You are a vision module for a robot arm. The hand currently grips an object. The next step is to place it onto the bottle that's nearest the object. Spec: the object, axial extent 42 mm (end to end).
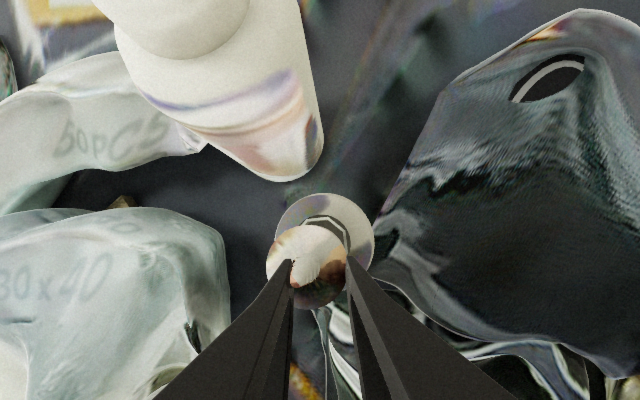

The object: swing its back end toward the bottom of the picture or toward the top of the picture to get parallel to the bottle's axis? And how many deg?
2° up
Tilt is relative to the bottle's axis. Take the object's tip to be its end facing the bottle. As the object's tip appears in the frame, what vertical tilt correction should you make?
Tip tilted down
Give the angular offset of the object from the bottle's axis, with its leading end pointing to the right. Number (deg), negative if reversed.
0
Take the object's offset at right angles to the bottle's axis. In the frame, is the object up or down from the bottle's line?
It's down from the line in the frame.
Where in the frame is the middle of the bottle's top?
[319, 244]
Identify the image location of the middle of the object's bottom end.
[309, 262]
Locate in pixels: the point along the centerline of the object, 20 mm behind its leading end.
[304, 269]
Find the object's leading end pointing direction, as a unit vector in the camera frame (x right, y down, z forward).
[0.07, 0.09, 0.99]
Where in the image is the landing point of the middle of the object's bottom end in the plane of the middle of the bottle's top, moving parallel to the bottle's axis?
[312, 259]
